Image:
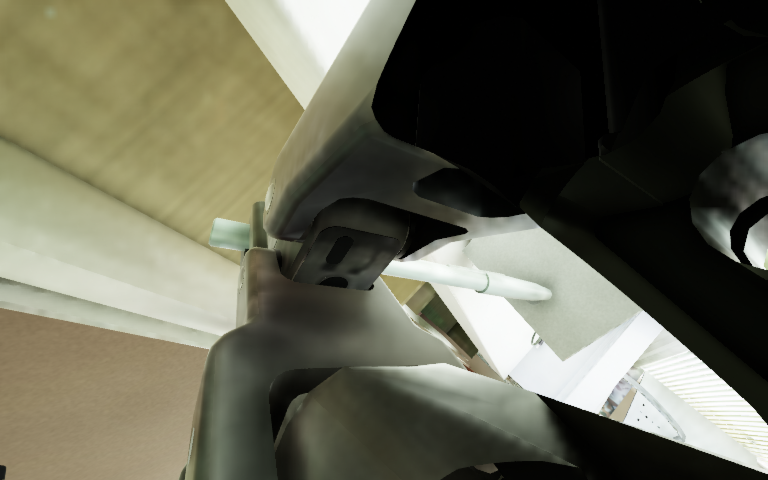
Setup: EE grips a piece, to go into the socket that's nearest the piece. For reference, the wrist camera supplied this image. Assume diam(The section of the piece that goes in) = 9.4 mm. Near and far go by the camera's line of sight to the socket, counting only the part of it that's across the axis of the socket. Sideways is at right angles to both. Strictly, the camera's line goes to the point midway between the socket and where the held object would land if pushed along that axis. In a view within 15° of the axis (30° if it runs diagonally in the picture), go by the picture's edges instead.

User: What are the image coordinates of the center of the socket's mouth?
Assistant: (533, 295)
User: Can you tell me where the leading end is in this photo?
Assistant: (546, 294)
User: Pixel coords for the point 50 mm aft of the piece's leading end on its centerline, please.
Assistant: (481, 282)
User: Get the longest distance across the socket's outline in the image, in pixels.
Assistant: 21 px
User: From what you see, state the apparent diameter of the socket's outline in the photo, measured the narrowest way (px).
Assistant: 18 px
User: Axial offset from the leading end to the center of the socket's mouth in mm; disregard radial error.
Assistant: 1.9 mm
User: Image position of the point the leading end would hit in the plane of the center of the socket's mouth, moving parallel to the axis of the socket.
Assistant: (547, 293)
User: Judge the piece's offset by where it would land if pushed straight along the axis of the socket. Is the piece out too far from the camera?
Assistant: No
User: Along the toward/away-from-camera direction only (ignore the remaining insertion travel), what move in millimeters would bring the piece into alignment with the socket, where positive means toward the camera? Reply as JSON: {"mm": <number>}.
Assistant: {"mm": -7.1}
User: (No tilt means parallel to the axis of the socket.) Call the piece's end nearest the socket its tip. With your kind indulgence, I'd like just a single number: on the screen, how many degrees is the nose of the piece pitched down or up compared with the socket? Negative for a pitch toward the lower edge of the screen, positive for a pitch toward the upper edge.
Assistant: -20°
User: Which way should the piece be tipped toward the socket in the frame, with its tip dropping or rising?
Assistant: rising
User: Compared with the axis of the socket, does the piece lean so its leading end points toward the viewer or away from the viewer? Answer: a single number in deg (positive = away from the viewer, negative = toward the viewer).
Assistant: -7
